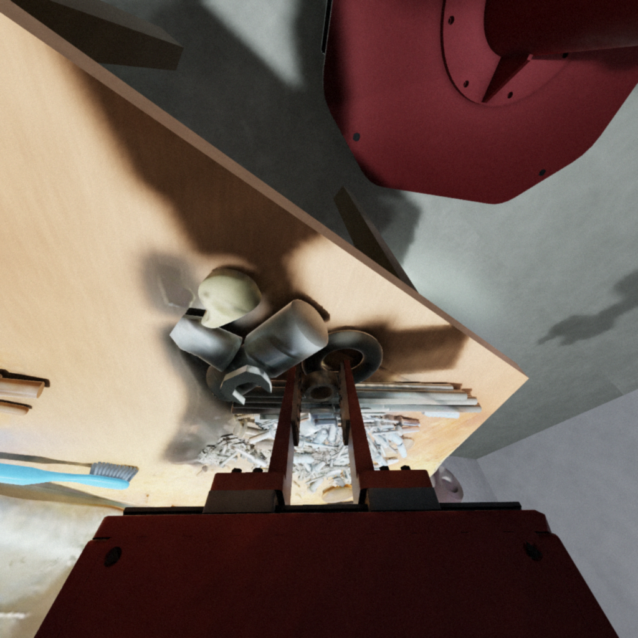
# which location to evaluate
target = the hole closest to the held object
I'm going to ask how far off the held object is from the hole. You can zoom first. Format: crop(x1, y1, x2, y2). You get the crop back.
crop(200, 280, 390, 470)
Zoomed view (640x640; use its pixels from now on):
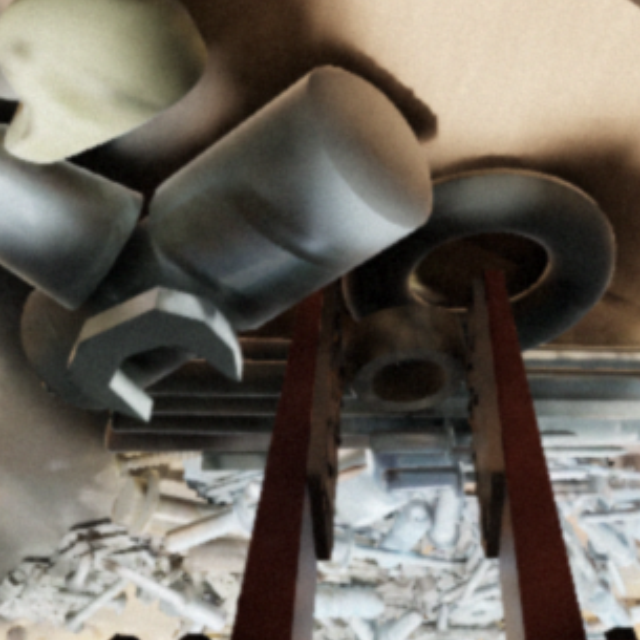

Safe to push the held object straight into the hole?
Not yet. Move the held object 16.4 mm right and 6.2 mm to the near side. Then guide it straight in.
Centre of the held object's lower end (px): [403, 342]
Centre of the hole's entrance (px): [484, 293]
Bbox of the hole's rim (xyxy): [395, 232, 571, 346]
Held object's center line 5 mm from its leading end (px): [406, 365]
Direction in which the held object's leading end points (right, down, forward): [-0.11, -0.67, 0.73]
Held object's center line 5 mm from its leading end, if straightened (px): [406, 365]
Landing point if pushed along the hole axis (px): [401, 327]
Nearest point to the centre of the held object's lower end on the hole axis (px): [487, 307]
